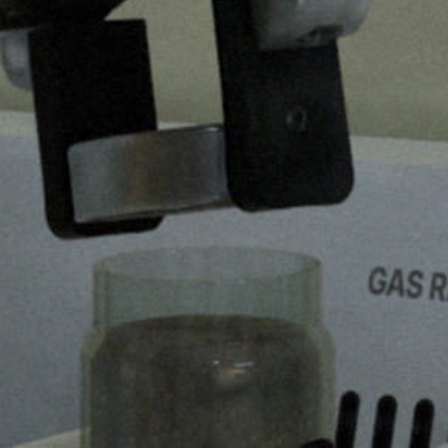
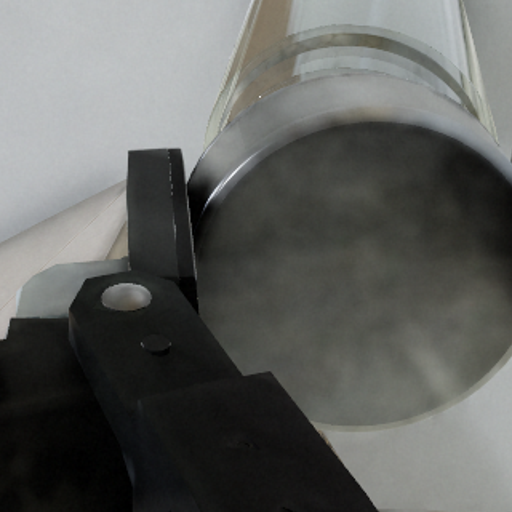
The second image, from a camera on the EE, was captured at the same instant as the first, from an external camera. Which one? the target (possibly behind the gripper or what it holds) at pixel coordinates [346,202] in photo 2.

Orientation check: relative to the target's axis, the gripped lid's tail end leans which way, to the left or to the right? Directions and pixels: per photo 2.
right
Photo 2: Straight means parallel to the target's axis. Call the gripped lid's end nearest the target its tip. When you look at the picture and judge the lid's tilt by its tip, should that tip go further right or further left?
The tip should go further right.
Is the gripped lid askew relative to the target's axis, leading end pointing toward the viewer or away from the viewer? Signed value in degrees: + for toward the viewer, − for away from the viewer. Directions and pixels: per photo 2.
1
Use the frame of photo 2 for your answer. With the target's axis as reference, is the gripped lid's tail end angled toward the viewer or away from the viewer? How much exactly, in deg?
1° away
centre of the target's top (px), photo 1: x=207, y=263
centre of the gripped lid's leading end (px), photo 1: x=206, y=207
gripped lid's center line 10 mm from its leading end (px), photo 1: x=199, y=148
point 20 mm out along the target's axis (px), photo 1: x=206, y=145
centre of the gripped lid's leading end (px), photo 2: x=346, y=232
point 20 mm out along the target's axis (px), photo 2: x=342, y=267
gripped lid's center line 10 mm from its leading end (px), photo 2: x=361, y=268
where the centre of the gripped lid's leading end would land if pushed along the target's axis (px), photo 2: x=348, y=204
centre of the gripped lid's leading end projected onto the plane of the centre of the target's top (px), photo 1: x=206, y=263
